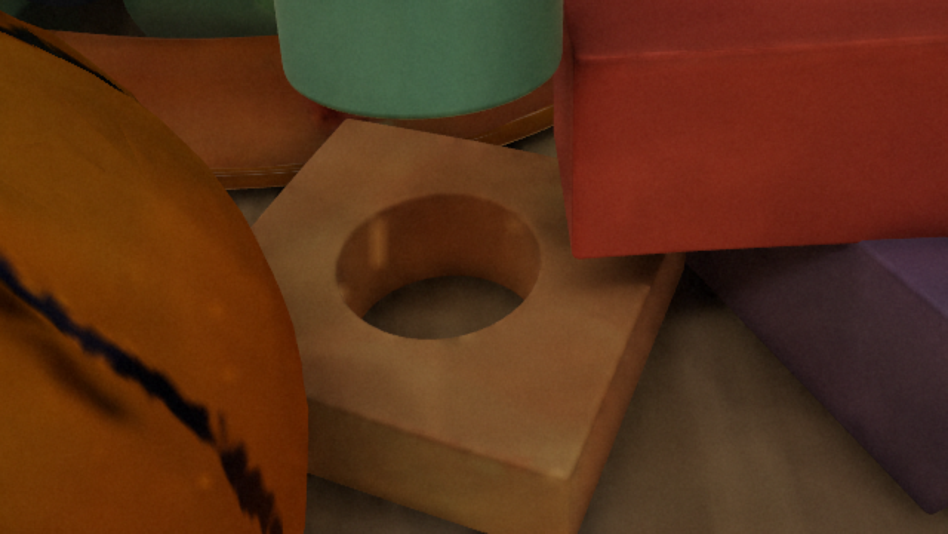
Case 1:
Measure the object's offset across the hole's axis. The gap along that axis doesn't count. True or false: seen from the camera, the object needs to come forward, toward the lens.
False
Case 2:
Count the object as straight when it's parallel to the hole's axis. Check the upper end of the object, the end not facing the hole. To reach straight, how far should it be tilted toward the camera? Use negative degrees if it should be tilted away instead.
6.9°
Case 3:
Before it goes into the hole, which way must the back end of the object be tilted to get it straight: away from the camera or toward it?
The back end must be tilted 6.9° toward the camera.
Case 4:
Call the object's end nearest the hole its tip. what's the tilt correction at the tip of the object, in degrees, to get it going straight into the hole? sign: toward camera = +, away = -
-6.9°
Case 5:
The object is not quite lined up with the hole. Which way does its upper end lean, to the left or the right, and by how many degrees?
To the right, 1.7°
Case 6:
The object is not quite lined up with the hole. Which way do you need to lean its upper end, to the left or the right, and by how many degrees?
To the left, 1.7°
